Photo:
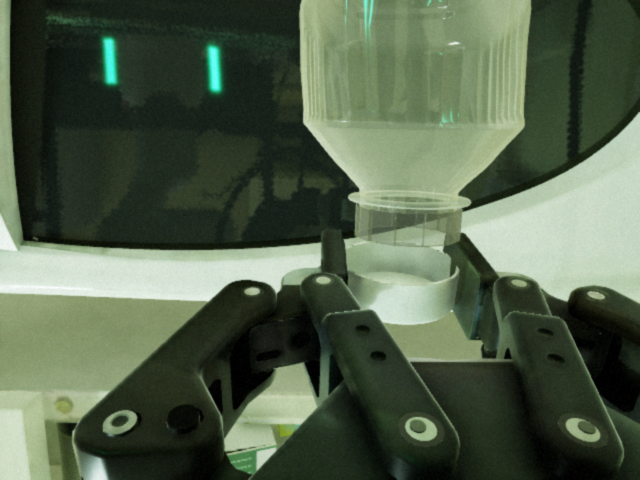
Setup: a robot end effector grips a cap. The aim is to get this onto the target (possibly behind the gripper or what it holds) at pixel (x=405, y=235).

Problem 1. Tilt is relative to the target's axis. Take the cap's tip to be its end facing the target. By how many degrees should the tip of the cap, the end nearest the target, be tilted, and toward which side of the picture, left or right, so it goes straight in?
2° to the left
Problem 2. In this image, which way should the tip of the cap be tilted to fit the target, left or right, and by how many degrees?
Left, 2 degrees
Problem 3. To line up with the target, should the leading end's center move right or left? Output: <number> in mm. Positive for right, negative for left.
2.1
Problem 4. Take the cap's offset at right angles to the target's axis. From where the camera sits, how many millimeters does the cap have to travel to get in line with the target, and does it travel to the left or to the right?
2.1 mm, to the right
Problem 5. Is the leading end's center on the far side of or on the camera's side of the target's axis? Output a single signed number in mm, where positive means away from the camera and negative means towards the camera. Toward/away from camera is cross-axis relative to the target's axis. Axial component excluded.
-0.5
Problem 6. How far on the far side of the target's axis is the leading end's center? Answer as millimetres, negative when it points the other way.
-0.5
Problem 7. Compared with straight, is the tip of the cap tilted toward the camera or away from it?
The tip is tilted 7° toward the camera.
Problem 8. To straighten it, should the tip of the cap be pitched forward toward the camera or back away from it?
The tip should be pitched back away from the camera.
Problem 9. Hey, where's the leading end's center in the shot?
(398, 260)
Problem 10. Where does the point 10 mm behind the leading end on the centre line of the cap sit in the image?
(395, 287)
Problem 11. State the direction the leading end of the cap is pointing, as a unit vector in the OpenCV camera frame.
[0.04, -0.94, -0.33]
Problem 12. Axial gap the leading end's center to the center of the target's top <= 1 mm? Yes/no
no
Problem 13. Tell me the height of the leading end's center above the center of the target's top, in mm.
8.6
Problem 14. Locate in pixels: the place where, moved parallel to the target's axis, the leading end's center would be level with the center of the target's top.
(399, 235)
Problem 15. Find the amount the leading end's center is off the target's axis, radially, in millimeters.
2.2
